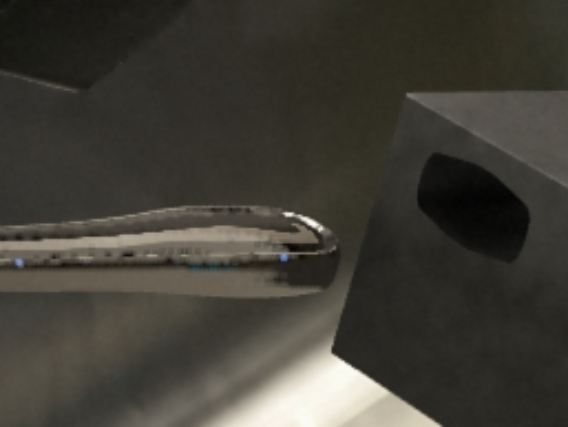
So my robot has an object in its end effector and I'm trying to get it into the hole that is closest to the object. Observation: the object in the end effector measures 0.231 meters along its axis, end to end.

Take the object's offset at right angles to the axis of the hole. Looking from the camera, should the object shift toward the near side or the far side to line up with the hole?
Near side

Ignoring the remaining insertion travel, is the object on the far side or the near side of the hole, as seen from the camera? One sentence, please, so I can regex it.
It is on the far side.

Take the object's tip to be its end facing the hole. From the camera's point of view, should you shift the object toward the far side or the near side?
The near side

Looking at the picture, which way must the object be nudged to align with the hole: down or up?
Up

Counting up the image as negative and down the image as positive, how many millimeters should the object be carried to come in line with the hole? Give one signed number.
-5 mm

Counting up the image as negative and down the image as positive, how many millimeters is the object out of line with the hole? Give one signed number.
+5 mm
